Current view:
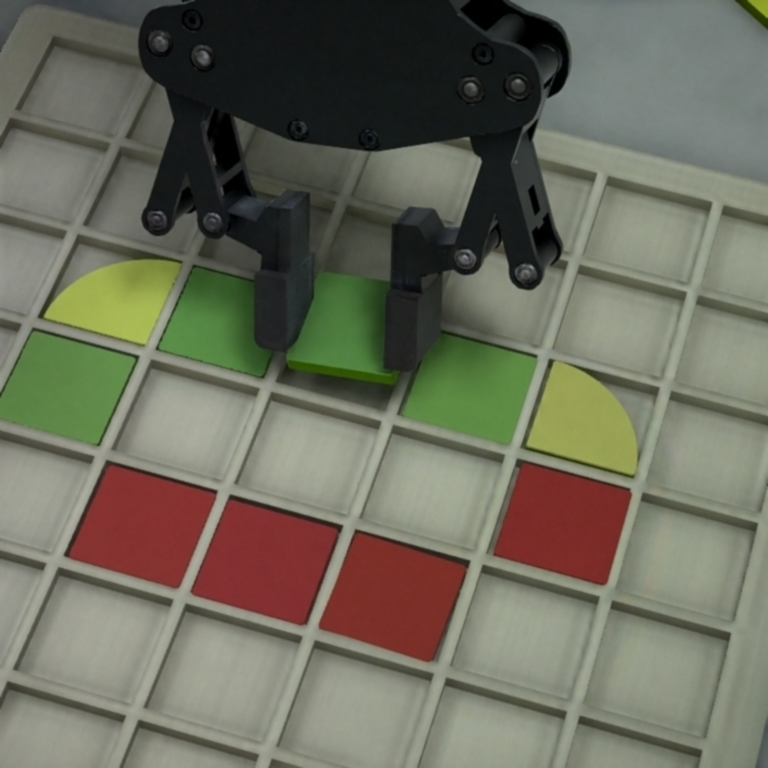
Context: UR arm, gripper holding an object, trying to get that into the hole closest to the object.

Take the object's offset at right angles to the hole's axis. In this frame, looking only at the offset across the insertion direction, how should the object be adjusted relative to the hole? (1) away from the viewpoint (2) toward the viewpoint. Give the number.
1
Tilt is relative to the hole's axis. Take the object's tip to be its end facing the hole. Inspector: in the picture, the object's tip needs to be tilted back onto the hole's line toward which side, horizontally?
Left
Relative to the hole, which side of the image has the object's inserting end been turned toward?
Right
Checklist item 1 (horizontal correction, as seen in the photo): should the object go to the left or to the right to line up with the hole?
Left
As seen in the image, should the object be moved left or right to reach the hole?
Left
